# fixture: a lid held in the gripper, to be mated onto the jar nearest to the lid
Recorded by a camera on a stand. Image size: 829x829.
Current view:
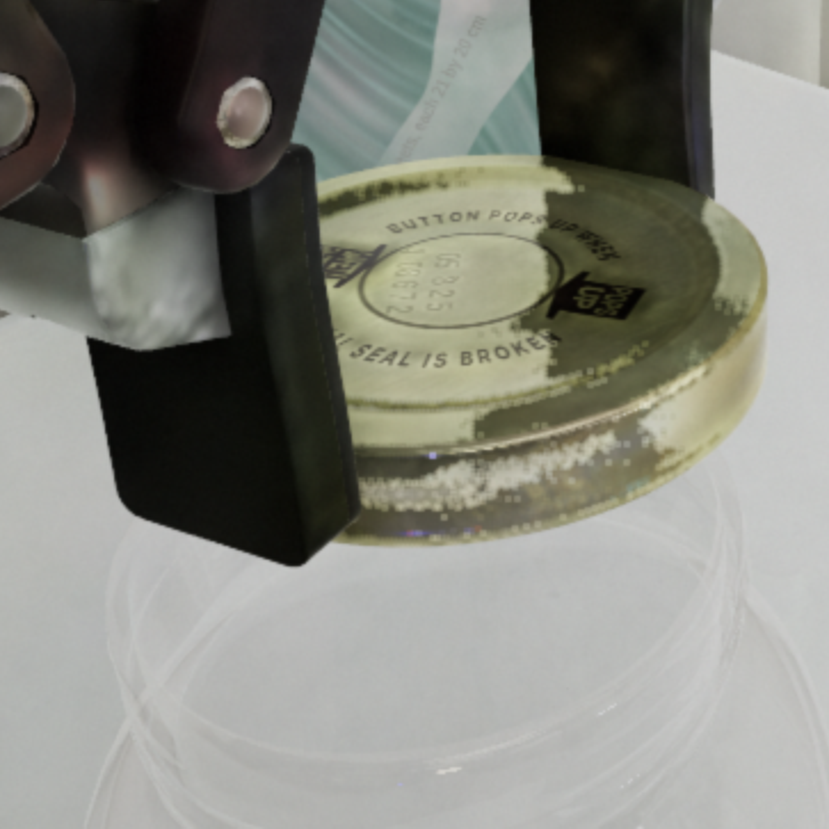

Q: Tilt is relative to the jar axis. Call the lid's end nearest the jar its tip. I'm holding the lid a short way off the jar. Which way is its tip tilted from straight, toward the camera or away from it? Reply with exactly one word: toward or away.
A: toward
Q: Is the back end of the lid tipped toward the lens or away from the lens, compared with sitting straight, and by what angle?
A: Away from the lens, 3.8°
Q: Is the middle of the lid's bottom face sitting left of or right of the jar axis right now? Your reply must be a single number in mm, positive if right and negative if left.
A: 5.8
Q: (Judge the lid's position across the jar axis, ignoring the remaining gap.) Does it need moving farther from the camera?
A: No.
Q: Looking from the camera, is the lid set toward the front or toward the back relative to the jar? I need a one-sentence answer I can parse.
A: It is set toward the back.
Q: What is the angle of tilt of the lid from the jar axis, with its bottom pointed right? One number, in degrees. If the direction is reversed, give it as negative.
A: -1.2
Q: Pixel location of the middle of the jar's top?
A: (434, 517)
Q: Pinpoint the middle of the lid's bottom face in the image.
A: (472, 357)
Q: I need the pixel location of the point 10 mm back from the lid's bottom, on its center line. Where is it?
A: (465, 277)
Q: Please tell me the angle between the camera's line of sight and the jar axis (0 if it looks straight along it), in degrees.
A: 49.4
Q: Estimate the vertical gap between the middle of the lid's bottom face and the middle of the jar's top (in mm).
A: 4.1
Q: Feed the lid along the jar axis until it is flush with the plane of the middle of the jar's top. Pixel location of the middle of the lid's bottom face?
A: (475, 387)
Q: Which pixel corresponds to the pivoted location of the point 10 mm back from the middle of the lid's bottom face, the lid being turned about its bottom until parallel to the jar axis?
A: (464, 280)
